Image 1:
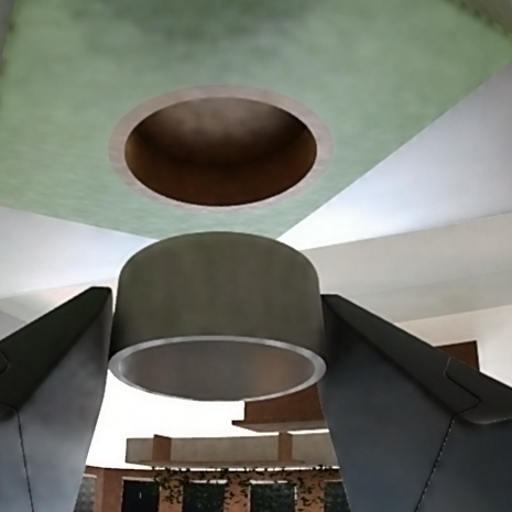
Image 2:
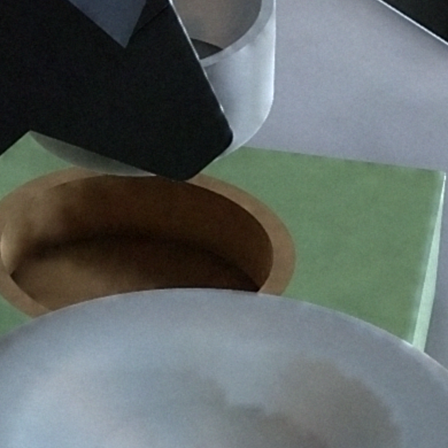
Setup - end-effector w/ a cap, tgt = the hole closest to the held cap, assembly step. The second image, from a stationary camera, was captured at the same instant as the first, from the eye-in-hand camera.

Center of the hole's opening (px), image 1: [221, 159]
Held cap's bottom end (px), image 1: [219, 277]
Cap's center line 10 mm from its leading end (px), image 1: [218, 326]
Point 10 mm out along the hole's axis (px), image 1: [221, 201]
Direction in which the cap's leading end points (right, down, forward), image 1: [0.07, -0.86, 0.50]
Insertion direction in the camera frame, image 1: [0.06, -0.90, 0.42]
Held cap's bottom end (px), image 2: [145, 108]
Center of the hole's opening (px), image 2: [137, 249]
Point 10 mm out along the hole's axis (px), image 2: [140, 196]
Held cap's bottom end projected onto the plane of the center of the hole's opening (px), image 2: [138, 250]
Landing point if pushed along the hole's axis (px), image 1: [219, 160]
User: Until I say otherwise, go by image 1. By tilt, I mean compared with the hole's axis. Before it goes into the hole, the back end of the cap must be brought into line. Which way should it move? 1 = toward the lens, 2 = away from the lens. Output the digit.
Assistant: 2
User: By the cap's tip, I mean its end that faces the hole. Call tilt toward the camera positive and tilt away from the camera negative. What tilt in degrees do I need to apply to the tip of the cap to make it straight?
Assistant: +5.2°
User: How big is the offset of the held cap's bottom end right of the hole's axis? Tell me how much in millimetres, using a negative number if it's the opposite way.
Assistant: 0
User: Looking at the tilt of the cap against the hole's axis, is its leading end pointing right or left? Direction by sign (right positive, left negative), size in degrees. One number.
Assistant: 0.0
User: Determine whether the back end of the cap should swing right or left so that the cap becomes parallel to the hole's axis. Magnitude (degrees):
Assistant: 0.0°
